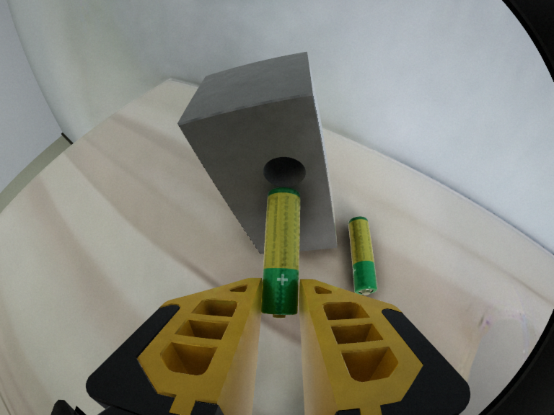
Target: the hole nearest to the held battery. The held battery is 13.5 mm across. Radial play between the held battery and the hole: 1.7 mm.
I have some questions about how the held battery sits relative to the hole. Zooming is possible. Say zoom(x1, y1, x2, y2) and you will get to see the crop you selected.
zoom(190, 110, 420, 340)
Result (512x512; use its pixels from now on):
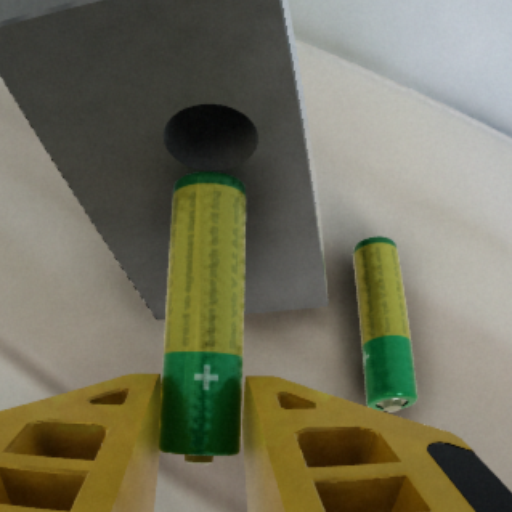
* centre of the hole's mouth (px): (210, 139)
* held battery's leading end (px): (209, 183)
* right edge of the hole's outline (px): (258, 141)
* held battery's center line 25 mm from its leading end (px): (204, 314)
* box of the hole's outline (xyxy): [163, 104, 258, 170]
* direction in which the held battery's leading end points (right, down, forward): [0.04, -0.93, 0.36]
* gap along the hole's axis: 2.3 mm
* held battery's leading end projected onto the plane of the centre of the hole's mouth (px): (210, 174)
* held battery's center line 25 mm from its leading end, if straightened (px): (204, 301)
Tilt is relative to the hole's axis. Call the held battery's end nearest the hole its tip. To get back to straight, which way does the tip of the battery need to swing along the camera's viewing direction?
Away from the camera
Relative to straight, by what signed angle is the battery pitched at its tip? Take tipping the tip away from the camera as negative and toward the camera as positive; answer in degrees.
+16°
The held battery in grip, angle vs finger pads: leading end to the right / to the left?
right
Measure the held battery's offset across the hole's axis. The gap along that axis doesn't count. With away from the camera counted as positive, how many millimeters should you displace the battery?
-9.4 mm
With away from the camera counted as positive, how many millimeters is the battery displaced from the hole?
9.4 mm
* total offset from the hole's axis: 9.4 mm
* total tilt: 16 degrees
